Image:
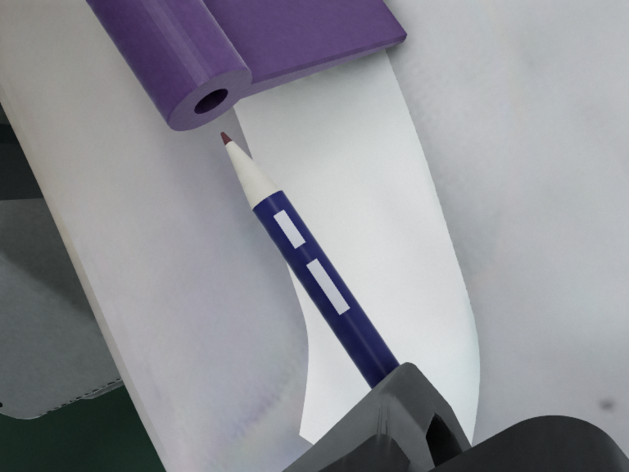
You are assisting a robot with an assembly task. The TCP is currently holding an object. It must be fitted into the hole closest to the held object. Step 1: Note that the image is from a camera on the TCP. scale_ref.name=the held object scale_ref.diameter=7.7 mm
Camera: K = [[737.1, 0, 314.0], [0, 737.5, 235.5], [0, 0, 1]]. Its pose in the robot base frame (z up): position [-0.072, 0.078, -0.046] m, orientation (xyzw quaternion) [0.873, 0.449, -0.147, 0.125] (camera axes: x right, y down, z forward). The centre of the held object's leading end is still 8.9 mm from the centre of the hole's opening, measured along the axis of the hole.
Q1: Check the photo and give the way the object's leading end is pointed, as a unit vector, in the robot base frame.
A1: [-1.00, 0.01, 0.04]
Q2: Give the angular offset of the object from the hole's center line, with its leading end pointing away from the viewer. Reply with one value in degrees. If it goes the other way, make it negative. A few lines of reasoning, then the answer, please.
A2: If it were straight, the object would be seen about 71° from end-on
It's seen about 73° from end-on
Its back end leans 73 - 71 = 2° away from the viewer, so its leading end points toward the viewer
=> -2
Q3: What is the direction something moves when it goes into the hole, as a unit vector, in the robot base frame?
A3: [-1.00, 0.00, 0.00]
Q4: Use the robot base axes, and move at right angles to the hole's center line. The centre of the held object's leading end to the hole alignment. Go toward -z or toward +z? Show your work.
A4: Move to the right ≈ 1.9 mm, along [0.00, 0.93, -0.37]
Move away from the viewer ≈ 5.1 mm, along [0.00, -0.37, -0.93]
z: 1.9 × -0.37 + 5.1 × -0.93 = -5.4 mm
=> -z
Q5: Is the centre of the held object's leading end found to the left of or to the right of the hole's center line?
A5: left
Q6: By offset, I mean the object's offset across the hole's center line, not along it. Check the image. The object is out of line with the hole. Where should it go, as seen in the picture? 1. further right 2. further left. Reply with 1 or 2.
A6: 1
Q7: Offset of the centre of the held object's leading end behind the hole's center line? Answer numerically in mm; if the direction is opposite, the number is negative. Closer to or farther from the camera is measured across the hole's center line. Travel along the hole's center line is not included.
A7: -5.1
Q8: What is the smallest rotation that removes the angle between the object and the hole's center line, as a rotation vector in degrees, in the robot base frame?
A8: [0, -2, 1]
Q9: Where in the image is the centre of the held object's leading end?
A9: [221, 132]
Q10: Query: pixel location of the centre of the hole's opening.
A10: [211, 101]
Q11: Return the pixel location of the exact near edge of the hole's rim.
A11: [207, 94]
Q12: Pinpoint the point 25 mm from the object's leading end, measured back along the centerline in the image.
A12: [286, 229]
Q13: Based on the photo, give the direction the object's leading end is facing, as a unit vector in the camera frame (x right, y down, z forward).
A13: [-0.56, -0.82, 0.10]
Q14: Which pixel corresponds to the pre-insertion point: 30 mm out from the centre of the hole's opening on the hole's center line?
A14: [286, 212]
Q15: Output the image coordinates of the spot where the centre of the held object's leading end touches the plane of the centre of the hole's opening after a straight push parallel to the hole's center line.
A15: [199, 98]
